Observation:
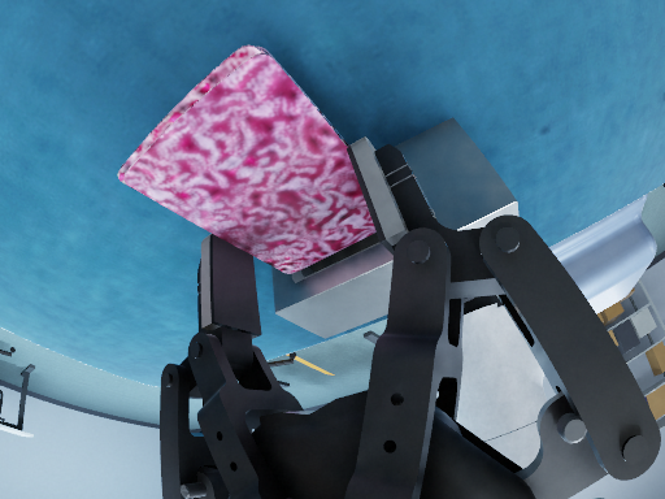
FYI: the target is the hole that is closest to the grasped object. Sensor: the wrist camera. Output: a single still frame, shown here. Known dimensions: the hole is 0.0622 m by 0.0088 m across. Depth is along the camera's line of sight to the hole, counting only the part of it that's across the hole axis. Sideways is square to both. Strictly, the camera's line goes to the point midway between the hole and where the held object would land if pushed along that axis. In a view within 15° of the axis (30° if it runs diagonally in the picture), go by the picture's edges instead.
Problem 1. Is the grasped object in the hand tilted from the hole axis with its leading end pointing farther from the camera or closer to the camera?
farther
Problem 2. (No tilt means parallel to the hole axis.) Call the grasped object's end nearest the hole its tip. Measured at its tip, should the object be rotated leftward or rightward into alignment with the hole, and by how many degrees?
Leftward, 4°
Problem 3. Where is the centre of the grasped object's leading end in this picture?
[341, 243]
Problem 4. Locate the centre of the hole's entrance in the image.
[358, 243]
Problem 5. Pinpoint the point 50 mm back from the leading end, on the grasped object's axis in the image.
[265, 184]
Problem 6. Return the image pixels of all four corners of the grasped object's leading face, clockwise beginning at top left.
[290, 264], [395, 209], [400, 220], [292, 274]
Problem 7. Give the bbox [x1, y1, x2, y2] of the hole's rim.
[300, 206, 423, 278]
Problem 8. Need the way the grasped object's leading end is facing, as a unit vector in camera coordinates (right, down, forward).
[0.51, 0.37, 0.78]
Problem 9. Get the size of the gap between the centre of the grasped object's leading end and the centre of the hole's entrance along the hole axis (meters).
0.0079 m
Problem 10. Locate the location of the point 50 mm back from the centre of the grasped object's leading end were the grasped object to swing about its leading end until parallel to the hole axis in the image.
[269, 171]
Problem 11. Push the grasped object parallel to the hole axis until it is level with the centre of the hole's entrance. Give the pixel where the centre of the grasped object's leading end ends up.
[349, 252]
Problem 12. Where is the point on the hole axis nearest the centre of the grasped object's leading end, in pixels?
[350, 234]
